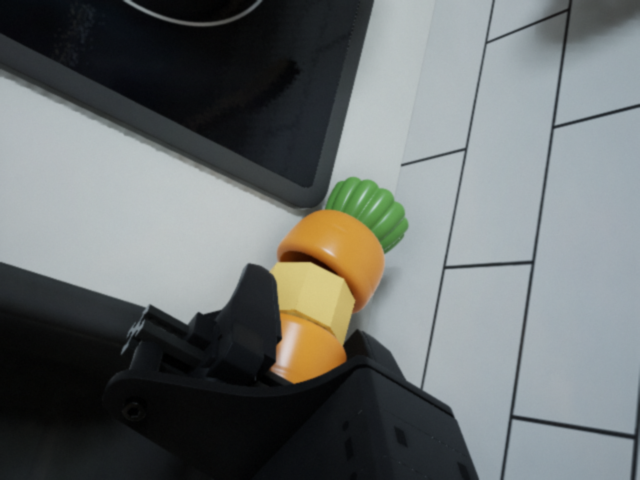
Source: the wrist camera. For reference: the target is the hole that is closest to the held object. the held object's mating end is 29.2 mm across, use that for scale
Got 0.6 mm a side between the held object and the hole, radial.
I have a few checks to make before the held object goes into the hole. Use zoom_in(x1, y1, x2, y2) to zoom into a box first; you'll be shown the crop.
zoom_in(170, 200, 370, 400)
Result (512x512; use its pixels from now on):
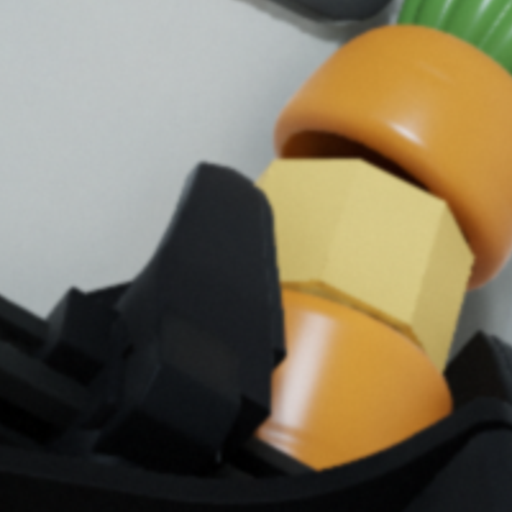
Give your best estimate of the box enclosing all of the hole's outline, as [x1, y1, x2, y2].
[282, 129, 472, 285]
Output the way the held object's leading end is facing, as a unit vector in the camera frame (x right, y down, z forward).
[0.26, -0.77, 0.59]
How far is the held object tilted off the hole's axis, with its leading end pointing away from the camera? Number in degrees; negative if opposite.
9
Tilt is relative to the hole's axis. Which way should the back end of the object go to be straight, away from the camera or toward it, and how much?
Away from the camera, 9 degrees.
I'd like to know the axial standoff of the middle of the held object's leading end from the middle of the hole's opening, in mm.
5.6
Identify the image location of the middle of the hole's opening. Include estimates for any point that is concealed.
(375, 210)
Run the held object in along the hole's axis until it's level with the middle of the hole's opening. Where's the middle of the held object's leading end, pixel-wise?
(379, 196)
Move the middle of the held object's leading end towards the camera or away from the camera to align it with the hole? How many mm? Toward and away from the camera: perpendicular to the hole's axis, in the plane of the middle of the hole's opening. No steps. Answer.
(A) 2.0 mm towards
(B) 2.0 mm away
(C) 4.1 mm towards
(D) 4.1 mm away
D
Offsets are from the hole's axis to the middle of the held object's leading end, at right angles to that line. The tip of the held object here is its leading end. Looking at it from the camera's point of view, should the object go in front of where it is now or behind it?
behind
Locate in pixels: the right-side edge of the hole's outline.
(467, 279)
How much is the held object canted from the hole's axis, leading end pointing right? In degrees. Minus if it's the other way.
-16
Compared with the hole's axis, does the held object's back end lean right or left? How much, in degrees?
16° right
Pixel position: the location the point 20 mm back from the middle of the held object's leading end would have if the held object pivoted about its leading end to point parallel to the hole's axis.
(267, 345)
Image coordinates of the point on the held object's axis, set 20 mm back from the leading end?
(312, 360)
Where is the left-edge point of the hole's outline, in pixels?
(283, 140)
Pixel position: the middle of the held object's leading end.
(356, 227)
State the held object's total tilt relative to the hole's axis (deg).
18
